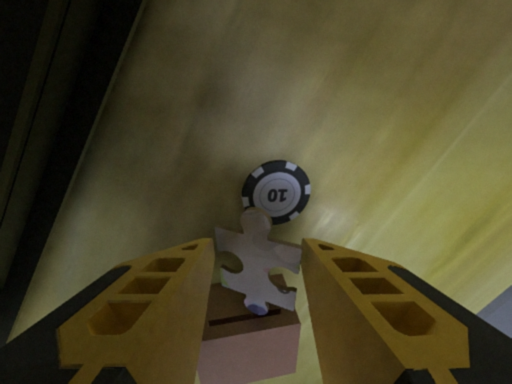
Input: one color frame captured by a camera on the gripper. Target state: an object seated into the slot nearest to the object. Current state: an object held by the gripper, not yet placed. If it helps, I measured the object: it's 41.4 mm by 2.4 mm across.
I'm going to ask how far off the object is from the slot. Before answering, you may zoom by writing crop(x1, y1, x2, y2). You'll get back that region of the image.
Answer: crop(140, 140, 360, 360)
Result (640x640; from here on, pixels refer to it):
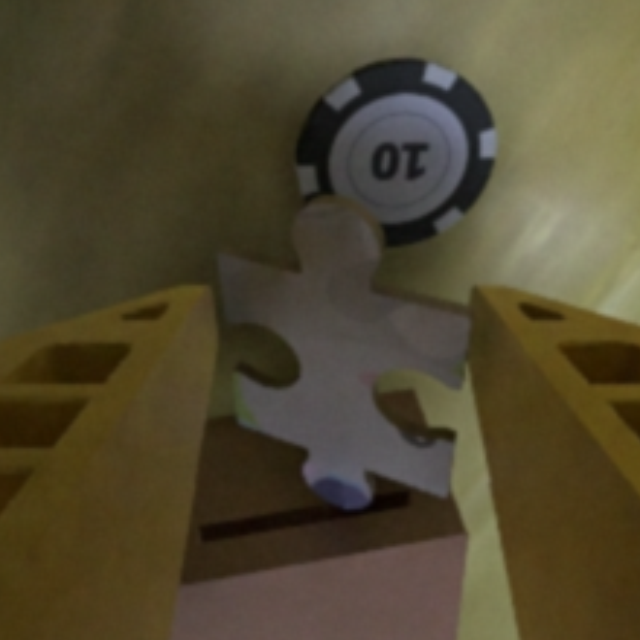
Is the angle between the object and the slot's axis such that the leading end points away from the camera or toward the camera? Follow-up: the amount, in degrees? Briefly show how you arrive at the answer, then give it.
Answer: Leading end at (338, 499)
50 mm back along its center line: (337, 308)
If it were straight, that would be at (333, 296)
The difference has a component of 11.9 px toward the camera
At about 4.04 px/mm, that's 11.9 / 4.04 = 2.9 mm
Its tail end leans asin(2.9 / 50) = 3° that way, so its leading end points away from the camera
Answer: away, 3°
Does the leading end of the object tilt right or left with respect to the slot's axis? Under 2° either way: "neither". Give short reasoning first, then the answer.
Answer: Leading end at (338, 499)
50 mm back along its center line: (337, 308)
If it were straight, that would be at (333, 296)
The difference has a component of 3.2 px right
At about 6.21 px/mm, that's 3.2 / 6.21 = 0.5 mm
Its tail end leans asin(0.5 / 50) = 1° that way, so its leading end points left
Answer: neither
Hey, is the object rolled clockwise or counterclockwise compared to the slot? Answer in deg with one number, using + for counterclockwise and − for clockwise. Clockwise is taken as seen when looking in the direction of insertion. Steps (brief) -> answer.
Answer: Across its leading end, its midline runs from (318, 492) to (359, 507)
Matched to the slot, that would run from (317, 503) to (360, 496)
So it's rolled about 31° clockwise
Answer: -31
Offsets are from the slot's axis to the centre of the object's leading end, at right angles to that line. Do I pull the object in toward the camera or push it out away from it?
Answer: Pull it in toward the camera, 1.2 mm.
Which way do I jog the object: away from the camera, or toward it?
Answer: toward
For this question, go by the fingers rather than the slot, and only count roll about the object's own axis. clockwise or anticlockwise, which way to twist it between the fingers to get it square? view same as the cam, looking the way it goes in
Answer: anticlockwise
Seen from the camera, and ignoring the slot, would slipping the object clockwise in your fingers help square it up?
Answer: No
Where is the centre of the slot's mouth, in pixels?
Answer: (307, 515)
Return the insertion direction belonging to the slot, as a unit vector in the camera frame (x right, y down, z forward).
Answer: [0.02, 0.91, 0.42]
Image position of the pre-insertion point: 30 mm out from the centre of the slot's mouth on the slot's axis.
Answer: (300, 405)
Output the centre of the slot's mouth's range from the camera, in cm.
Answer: 13.8 cm
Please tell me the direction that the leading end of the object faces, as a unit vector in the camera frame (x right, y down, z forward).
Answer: [0.00, 0.88, 0.47]
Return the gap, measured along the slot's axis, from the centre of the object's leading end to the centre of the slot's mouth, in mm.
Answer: 2.4 mm
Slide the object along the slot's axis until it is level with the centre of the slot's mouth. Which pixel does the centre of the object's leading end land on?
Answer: (339, 507)
